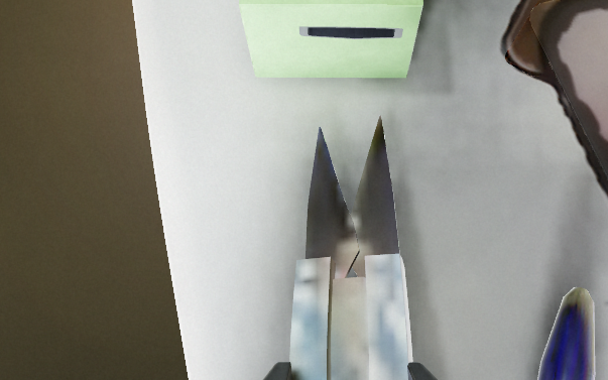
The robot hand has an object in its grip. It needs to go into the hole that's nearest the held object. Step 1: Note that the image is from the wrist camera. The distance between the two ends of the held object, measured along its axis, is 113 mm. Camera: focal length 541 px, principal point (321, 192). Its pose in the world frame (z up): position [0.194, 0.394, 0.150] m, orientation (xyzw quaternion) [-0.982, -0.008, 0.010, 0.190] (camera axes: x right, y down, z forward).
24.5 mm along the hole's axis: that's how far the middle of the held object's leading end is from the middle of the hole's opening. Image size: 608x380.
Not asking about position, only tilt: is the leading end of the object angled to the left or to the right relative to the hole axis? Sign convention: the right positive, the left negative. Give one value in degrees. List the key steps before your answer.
Leading end at (350, 121)
50 mm back along its center line: (353, 301)
If it were straight, that would be at (350, 310)
The difference has a component of 2.7 px to the right
At about 4.45 px/mm, that's 2.7 / 4.45 = 0.6 mm
Its back end leans asin(0.6 / 50) = 1° that way, so its leading end points to the left
Answer: -1
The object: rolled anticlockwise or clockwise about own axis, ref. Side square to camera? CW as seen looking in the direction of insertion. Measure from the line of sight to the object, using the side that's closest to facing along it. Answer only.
anticlockwise
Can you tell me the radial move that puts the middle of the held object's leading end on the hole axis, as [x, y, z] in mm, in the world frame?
[0.0, 0.0, 5.3]
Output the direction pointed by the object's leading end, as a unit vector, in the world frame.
[-0.01, 0.99, -0.16]
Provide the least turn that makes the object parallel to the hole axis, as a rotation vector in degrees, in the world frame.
[9, 0, 0]
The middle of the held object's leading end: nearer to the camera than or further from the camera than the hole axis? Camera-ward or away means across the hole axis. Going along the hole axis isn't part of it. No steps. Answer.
further
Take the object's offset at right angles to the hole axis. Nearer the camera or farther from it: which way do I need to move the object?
Nearer the camera.
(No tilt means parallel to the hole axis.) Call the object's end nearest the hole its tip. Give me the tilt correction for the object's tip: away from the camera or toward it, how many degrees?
Toward the camera, 9°
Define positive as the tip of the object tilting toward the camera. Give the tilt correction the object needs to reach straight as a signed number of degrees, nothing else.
9
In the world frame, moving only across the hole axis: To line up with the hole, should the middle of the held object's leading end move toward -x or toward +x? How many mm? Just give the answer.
0.0 mm
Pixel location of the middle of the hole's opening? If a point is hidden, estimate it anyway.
(350, 33)
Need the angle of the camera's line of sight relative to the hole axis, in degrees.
52°
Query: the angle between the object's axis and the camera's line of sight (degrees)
52°
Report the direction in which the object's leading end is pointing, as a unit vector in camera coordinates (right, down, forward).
[0.01, -0.86, 0.51]
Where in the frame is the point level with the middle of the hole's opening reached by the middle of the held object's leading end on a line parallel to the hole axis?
(350, 45)
